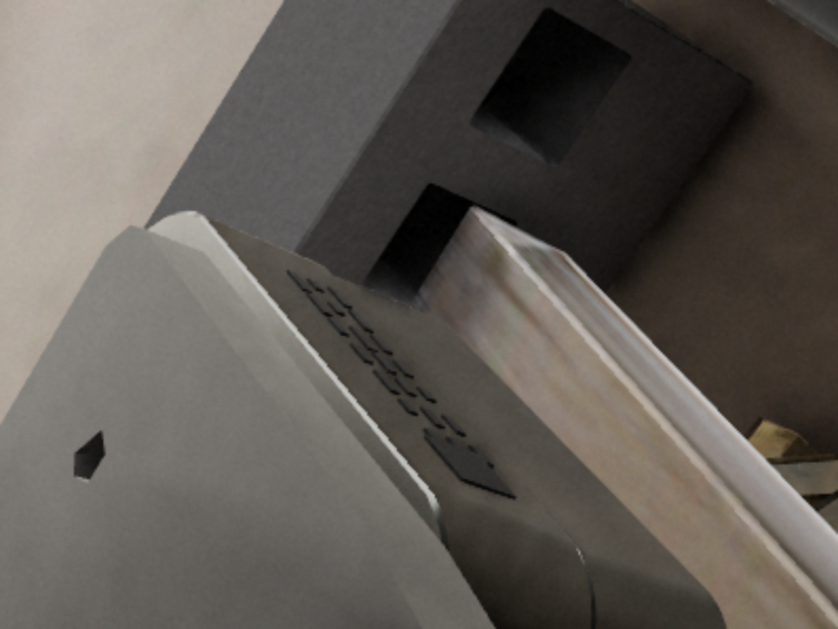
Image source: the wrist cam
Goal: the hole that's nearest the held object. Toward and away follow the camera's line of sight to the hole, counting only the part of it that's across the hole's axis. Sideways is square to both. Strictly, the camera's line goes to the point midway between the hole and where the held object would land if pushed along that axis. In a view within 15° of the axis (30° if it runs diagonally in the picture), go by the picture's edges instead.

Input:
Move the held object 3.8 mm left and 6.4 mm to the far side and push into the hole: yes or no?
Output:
No. That move goes the wrong way. Tilt the held object's rear end 2.9° right and 19.4° to the far side, pivoting on its leading end. Shift the held object 3.8 mm left and 6.4 mm to the near side. Then push it straight in.
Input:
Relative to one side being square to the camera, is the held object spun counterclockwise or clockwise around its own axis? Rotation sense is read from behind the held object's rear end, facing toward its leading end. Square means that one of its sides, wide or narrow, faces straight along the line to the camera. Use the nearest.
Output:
counterclockwise
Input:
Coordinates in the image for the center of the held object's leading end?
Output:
[489, 280]
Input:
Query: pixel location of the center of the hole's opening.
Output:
[438, 257]
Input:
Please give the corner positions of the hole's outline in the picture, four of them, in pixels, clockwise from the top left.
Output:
[429, 181], [519, 222], [447, 328], [355, 293]
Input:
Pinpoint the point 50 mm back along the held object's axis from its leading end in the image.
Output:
[579, 391]
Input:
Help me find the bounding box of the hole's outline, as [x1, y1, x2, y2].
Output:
[355, 181, 519, 328]
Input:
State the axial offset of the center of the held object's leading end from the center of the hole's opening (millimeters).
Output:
7.5 mm
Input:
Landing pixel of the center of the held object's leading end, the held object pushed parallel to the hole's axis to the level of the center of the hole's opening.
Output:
[469, 260]
